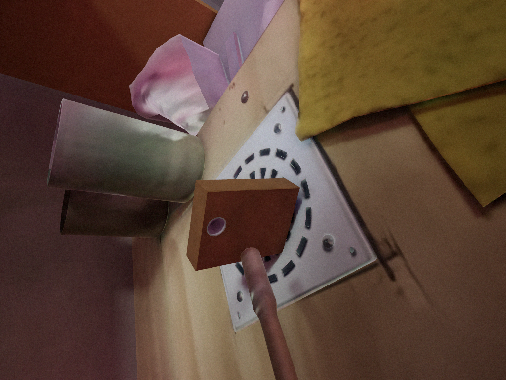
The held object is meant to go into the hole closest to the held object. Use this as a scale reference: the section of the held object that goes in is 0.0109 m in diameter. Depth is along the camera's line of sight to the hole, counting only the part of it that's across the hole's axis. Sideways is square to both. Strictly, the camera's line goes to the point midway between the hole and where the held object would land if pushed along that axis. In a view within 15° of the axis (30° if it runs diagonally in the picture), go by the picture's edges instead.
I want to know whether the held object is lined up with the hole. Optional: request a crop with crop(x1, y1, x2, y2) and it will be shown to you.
crop(180, 180, 300, 300)
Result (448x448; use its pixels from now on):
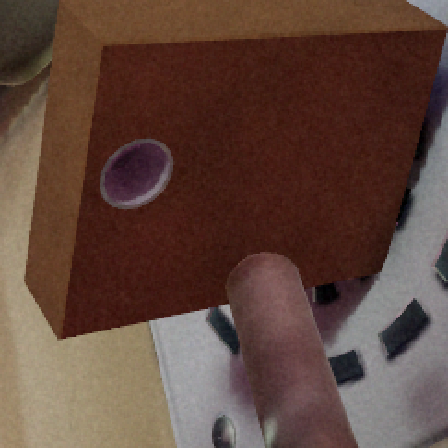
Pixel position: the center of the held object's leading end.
[260, 277]
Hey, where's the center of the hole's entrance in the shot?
[137, 174]
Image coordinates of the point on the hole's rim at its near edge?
[118, 153]
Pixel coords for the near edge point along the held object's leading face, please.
[243, 254]
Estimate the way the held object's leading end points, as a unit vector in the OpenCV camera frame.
[-0.21, -0.50, 0.84]
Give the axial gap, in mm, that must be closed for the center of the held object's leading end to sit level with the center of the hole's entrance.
29 mm
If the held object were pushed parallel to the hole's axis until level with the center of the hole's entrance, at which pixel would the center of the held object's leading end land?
[174, 180]
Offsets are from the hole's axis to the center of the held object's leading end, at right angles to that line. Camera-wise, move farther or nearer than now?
Nearer
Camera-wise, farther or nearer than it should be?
Farther
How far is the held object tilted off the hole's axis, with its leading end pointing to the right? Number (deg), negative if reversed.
18
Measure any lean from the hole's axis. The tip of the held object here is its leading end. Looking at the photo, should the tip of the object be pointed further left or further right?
It should be pointed further left.
